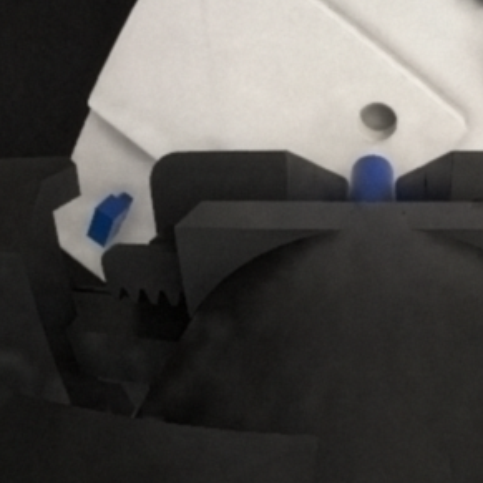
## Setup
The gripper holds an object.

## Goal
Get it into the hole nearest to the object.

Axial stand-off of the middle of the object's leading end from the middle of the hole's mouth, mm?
29.9 mm
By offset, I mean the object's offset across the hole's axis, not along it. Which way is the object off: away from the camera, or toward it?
away
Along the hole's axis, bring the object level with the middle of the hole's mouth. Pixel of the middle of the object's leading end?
(377, 146)
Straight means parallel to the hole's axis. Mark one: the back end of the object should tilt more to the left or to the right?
left
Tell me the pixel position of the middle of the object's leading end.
(372, 174)
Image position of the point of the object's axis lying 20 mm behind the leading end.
(371, 198)
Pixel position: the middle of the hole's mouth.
(376, 122)
